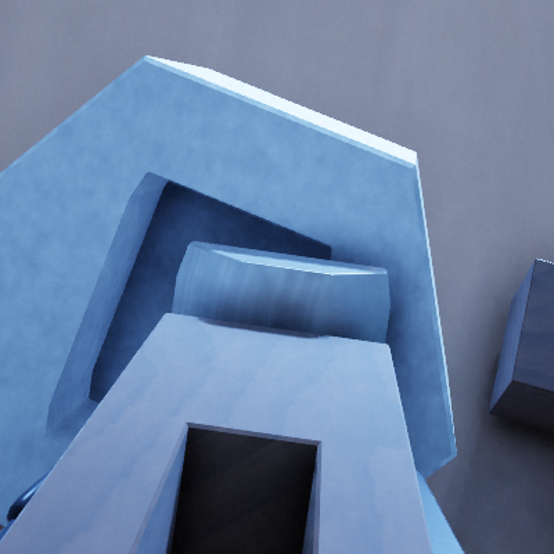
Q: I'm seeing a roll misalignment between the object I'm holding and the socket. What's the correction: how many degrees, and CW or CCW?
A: 13.5° CW
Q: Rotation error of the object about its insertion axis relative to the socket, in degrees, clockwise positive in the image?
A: -13.5
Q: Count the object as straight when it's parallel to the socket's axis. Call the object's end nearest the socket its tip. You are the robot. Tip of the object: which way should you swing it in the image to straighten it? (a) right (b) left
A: a
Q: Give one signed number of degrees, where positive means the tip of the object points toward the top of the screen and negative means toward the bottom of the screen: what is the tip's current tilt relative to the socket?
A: 1.7
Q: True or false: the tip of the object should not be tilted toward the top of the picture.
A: True
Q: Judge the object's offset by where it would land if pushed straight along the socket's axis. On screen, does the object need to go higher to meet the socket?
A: Yes
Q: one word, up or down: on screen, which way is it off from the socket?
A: down
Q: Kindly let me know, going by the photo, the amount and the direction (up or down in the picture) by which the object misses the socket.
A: Down, 5.7 mm
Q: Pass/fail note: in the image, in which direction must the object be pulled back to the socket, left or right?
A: Left
